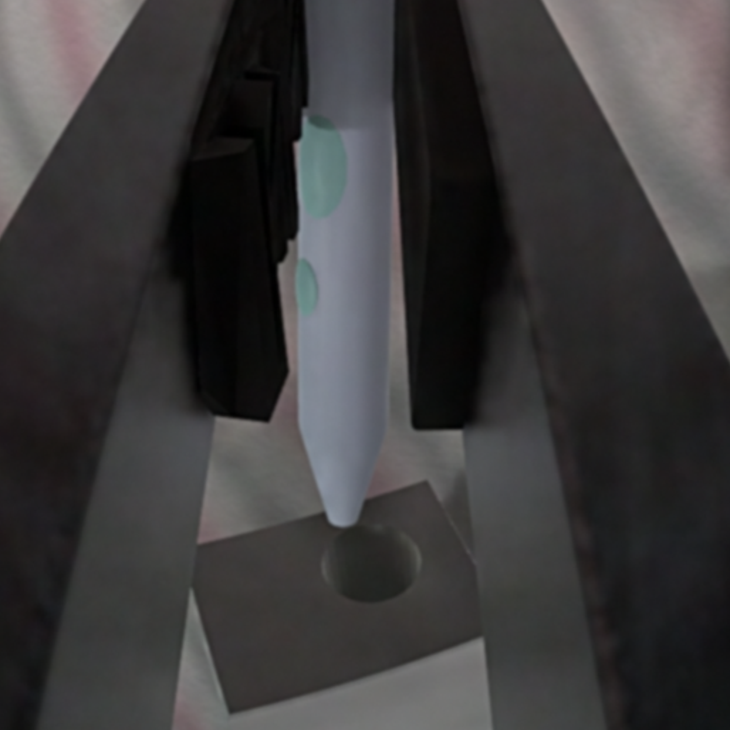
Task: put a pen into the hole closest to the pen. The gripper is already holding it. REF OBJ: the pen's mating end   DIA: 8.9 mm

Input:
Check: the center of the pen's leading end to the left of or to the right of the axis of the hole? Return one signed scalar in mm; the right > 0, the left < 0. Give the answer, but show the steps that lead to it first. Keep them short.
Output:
Leading end at [343, 518], hole at [371, 562]
Gap along the axis ≈ 13.2 mm
Pushed straight in, it lands at [352, 578]
Its miss has a component of 21.0 px to the left
Scale that way ≈ 8.63 px/mm
Offset = 21.0 / 8.63 = 2.4 mm
=> -2.4

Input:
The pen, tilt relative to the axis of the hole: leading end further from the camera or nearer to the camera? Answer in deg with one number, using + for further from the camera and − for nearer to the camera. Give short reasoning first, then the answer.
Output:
If it were straight, the pen would be seen about 35° from end-on
It's seen about 56° from end-on
Its tail end leans 56 - 35 = 21° further from the camera, so its leading end points nearer to the camera
=> -21

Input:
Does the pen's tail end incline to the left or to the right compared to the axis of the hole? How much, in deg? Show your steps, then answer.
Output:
Leading end at [343, 518]
50 mm back along its center line: [347, 54]
If it were straight, that would be at [290, 123]
The difference has a component of 67.2 px to the right
At about 12.02 px/mm, that's 67.2 / 12.02 = 5.6 mm
Its tail end leans asin(5.6 / 50) = 6° that way, so its leading end points to the left
=> Right, 6°

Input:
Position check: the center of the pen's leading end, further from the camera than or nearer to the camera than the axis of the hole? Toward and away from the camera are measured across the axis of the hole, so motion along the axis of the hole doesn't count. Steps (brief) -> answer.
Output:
Leading end at [343, 518], hole at [371, 562]
Gap along the axis ≈ 13.2 mm
Pushed straight in, it lands at [352, 578]
Its miss has a component of 13.7 px nearer to the camera
Scale that way ≈ 6.84 px/mm
Offset = 13.7 / 6.84 = 2.0 mm
=> Nearer
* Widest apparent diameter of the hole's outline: 99 px
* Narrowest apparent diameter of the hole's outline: 78 px
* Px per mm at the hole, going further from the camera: 6.8
